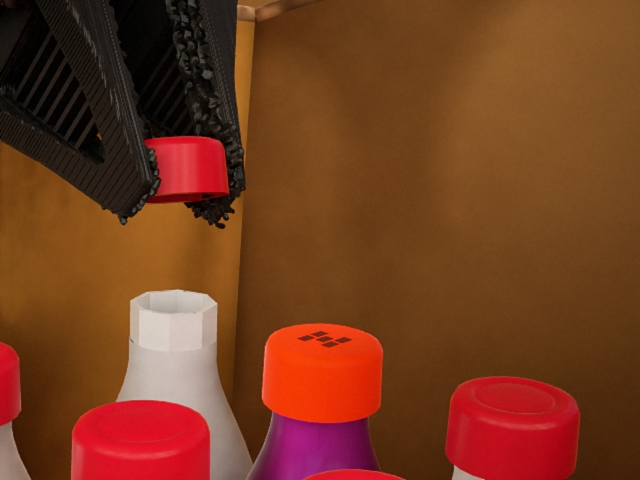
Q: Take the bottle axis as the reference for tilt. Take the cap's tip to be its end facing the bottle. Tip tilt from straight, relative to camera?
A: 18° toward the camera.

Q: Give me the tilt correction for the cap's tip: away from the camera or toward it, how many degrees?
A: Away from the camera, 18°

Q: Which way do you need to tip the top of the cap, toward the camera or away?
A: toward

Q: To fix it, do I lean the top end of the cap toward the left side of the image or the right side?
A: Right side

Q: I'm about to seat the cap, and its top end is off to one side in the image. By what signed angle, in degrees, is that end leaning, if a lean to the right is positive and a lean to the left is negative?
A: -6°

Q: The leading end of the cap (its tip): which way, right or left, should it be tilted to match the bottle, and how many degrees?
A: Left, 6°

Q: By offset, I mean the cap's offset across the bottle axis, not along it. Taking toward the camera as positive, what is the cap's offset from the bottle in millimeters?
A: 6.3 mm

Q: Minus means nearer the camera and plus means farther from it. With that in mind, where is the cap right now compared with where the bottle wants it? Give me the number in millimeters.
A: -6.3 mm

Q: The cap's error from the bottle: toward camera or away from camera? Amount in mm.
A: Toward camera, 6.3 mm.
